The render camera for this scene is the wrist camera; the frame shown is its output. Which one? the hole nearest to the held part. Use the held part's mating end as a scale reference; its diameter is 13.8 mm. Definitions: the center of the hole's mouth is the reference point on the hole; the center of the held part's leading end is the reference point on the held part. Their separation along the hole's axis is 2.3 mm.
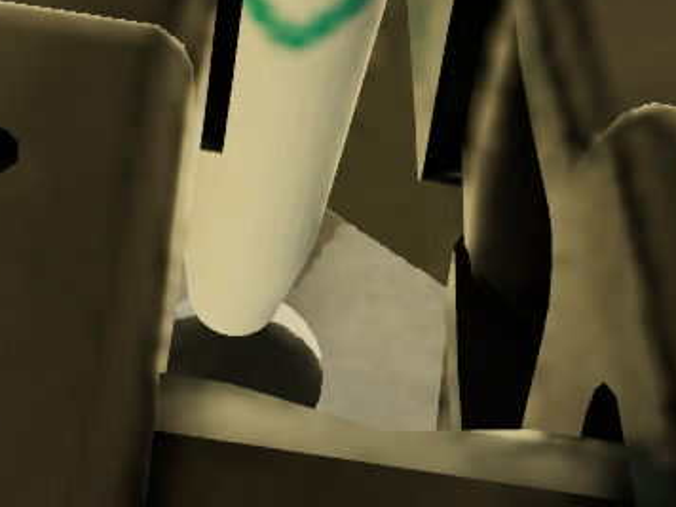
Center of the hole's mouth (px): (226, 375)
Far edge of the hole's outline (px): (210, 290)
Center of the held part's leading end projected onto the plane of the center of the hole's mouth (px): (236, 309)

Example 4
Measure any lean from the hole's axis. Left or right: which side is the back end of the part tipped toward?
Right

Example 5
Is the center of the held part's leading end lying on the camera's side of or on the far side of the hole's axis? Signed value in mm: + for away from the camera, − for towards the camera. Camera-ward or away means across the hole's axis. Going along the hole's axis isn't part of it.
6.3
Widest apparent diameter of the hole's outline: 194 px
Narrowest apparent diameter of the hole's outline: 177 px
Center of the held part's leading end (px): (233, 294)
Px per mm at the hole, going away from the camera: 10.1
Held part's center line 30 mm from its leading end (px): (273, 94)

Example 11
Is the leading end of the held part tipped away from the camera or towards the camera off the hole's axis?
Away

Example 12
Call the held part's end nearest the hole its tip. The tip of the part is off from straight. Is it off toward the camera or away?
away

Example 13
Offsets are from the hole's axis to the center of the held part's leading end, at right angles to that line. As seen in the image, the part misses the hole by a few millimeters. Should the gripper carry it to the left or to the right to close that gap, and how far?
To the left, 2.0 mm
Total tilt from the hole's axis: 13°
